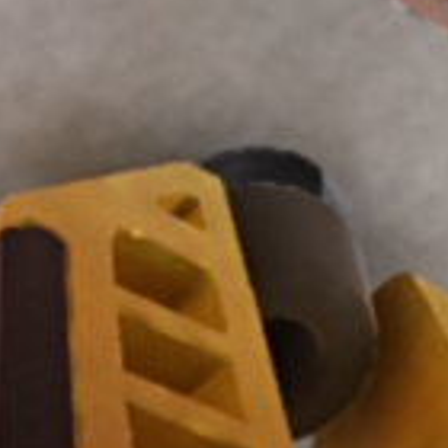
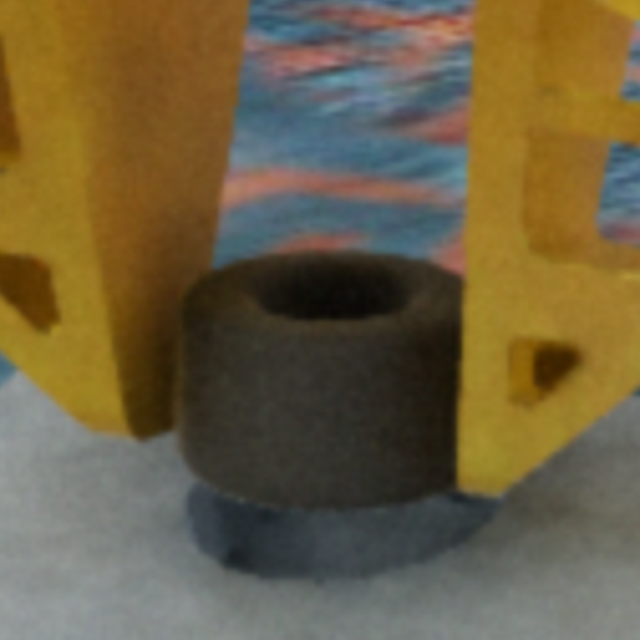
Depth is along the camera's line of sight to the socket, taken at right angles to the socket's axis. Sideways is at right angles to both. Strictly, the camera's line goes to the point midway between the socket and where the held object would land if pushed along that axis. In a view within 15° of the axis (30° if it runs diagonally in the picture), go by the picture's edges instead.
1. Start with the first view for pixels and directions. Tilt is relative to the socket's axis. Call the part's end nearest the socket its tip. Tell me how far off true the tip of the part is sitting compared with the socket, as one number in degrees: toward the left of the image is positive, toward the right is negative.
-8°
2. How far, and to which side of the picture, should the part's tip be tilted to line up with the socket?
8° to the left
